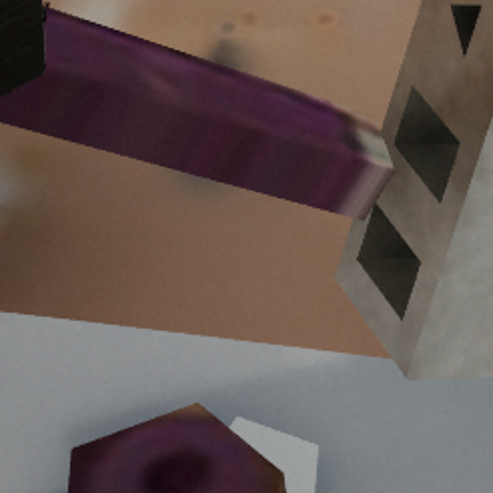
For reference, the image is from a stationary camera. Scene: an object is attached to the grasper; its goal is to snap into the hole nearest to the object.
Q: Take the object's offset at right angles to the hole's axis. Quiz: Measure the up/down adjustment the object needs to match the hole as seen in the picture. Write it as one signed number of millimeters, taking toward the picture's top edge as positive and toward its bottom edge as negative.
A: +4 mm

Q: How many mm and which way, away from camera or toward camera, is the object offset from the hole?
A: 4 mm away from the camera.

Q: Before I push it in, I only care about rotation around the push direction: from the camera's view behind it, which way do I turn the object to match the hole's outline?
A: Counterclockwise

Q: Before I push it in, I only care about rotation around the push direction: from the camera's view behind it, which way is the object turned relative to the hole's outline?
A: Clockwise

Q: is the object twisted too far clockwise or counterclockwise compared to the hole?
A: clockwise

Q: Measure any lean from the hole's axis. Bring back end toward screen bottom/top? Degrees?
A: Toward screen bottom, 15°

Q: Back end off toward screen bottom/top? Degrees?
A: Toward screen top, 15°

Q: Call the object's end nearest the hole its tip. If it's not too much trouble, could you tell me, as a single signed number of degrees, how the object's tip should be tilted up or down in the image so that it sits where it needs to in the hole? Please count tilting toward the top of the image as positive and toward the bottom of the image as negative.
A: +15°
